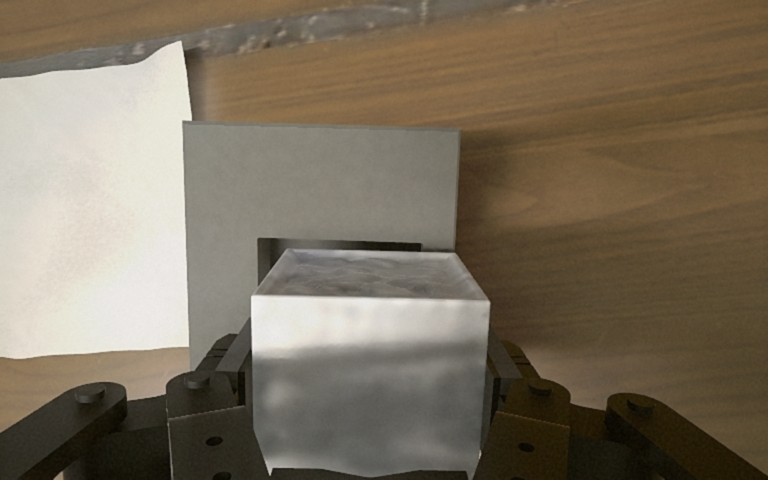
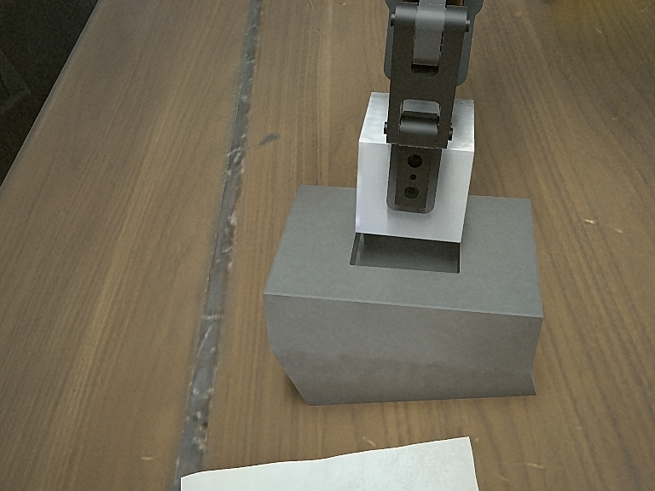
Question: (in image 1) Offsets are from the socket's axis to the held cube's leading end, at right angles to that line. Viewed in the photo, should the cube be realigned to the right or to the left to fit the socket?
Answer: Left
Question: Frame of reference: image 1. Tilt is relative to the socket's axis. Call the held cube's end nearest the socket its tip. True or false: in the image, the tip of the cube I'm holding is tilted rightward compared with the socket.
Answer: False
